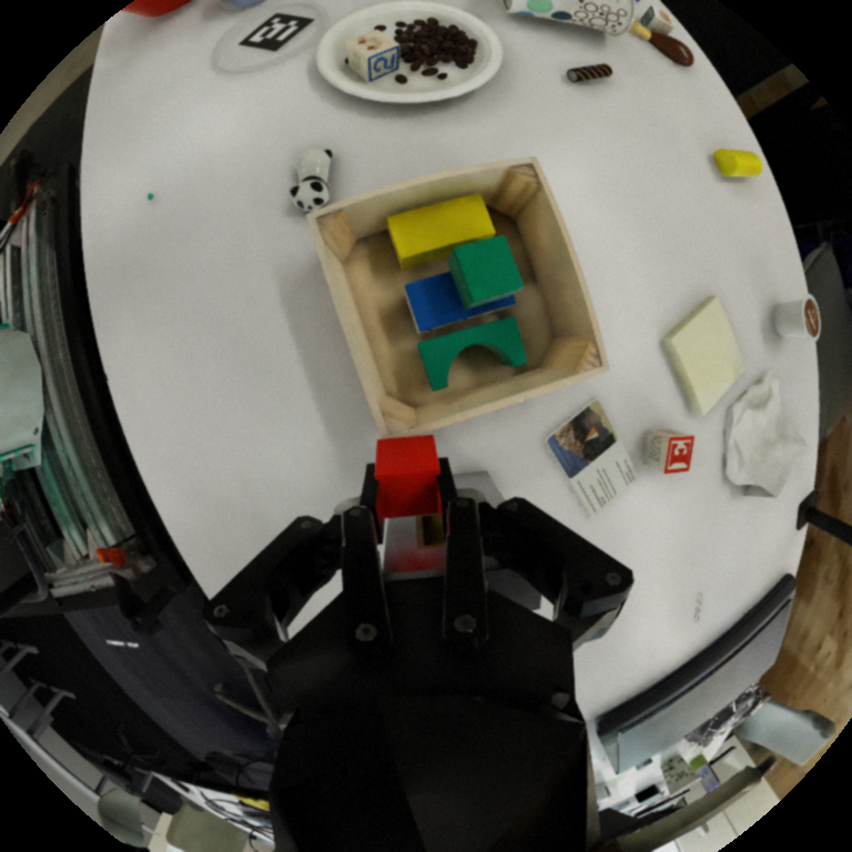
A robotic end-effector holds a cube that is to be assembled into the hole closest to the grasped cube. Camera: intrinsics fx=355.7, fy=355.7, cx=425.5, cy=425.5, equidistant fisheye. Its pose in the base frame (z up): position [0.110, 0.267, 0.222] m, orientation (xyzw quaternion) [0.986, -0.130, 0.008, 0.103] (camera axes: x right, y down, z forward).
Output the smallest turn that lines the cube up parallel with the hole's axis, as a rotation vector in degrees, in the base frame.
[-19, 3, 1]
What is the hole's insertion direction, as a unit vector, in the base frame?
[-0.16, -0.99, 0.00]
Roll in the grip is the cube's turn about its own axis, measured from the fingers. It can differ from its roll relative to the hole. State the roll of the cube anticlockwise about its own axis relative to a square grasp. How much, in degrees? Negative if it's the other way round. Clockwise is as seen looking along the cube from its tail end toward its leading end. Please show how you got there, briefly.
Across its leading end, its midline runs from (383, 499) to (438, 494)
Square in the fingers, that would run from (383, 499) to (438, 494)
So it's rolled about 0°
Answer: 0
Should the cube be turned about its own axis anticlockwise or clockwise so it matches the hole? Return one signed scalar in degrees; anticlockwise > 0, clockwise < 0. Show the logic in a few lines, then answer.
Across its leading end, its midline runs from (383, 499) to (438, 494)
Matched to the hole, that would run from (383, 498) to (438, 494)
So it's rolled about 1° anticlockwise
Answer: -1
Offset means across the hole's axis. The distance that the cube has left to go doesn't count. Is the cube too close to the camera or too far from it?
Too far
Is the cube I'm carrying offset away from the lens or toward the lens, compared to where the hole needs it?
It's offset away from the lens.
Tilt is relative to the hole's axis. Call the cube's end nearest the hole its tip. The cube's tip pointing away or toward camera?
away
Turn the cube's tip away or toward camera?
toward
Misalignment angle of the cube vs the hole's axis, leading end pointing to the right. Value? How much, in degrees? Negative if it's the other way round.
-1
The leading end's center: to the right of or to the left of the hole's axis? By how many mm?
left, 19.4 mm
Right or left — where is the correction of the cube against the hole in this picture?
Right
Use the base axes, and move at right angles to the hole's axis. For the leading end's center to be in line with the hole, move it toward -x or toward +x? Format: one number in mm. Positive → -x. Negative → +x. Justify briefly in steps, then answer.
Move to the right ≈ 19.4 mm, along [0.99, -0.16, 0.01]
Move away from the viewer ≈ -11.7 mm, along [0.01, 0.00, -1.00]
x: 19.4 × 0.99 + -11.7 × 0.01 = 19.1 mm
Answer: -19.1
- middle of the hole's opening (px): (451, 526)
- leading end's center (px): (410, 496)
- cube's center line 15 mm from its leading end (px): (408, 474)
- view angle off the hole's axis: 62°
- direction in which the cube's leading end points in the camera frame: [0.05, 0.86, 0.51]
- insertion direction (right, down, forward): [0.09, 0.97, 0.20]
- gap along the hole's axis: 13.9 mm
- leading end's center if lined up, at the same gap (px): (449, 502)
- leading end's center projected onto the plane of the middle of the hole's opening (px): (413, 520)
